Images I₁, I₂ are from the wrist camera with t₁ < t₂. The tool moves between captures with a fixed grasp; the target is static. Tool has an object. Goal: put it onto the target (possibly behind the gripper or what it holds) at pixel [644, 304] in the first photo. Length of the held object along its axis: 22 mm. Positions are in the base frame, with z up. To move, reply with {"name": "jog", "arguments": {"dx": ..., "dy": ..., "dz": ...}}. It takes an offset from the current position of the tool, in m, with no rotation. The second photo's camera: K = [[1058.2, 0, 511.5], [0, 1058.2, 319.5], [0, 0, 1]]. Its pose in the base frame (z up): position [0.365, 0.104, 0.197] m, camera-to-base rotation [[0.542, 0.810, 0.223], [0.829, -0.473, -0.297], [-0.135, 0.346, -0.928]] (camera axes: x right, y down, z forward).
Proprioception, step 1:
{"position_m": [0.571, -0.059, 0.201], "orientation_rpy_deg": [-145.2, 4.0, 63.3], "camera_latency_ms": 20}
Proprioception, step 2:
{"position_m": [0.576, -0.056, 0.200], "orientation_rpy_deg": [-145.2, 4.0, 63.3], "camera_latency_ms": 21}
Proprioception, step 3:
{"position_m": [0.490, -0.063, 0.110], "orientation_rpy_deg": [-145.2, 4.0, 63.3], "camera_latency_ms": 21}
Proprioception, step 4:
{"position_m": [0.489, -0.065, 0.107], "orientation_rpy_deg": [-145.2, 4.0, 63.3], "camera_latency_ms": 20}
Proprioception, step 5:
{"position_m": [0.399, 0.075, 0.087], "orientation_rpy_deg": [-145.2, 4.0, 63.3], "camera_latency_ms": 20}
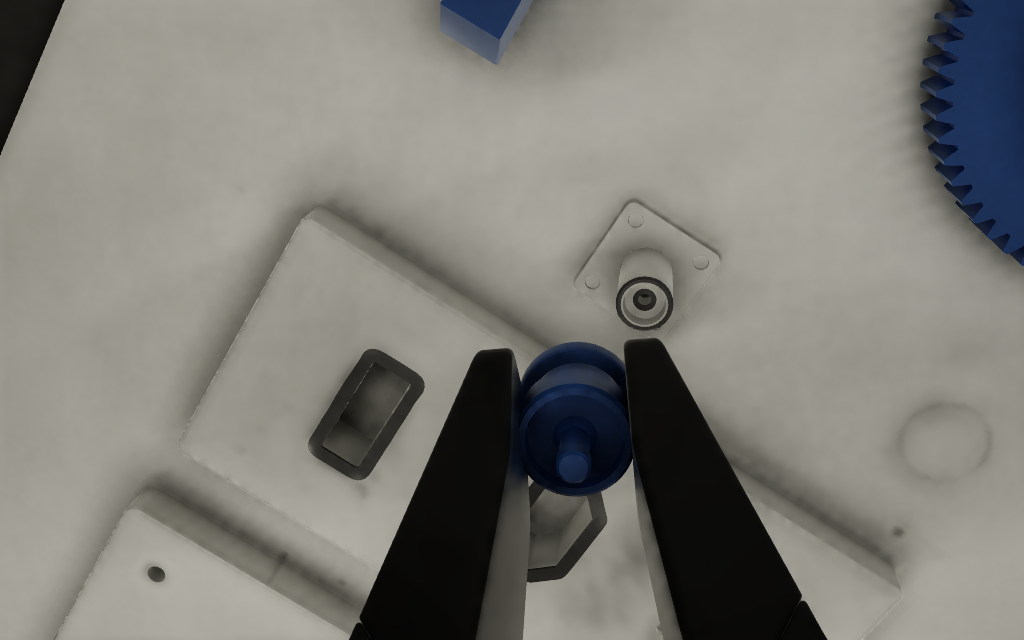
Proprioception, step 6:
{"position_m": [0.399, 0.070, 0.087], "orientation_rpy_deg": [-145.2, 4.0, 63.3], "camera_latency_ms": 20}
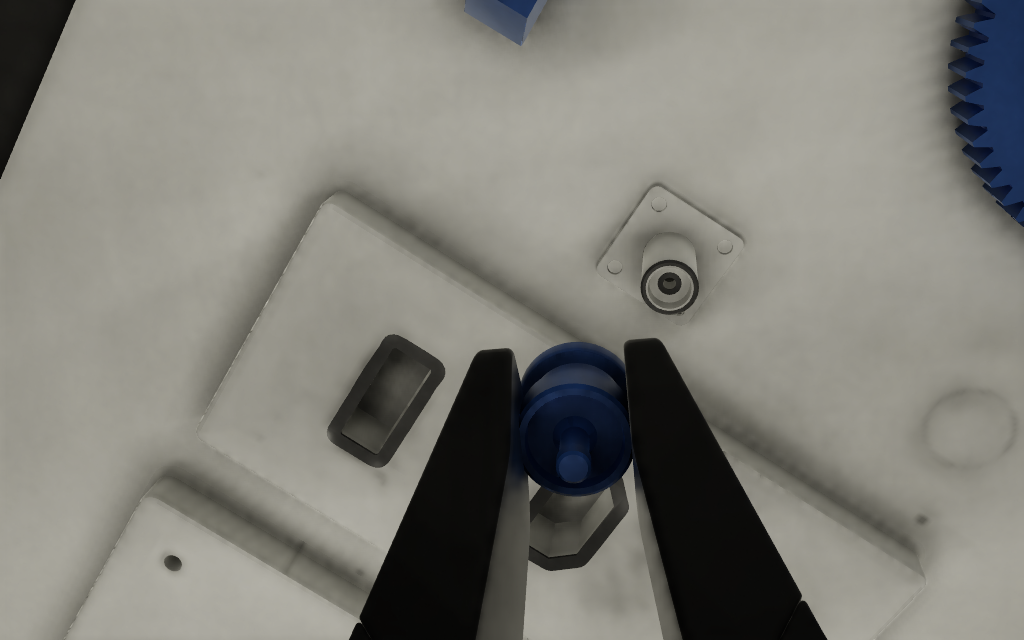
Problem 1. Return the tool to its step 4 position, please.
{"name": "jog", "arguments": {"dx": 0.090, "dy": -0.135, "dz": 0.020}}
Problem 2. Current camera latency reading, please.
20 ms
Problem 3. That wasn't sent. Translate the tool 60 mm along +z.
{"name": "jog", "arguments": {"dx": 0.000, "dy": 0.000, "dz": 0.060}}
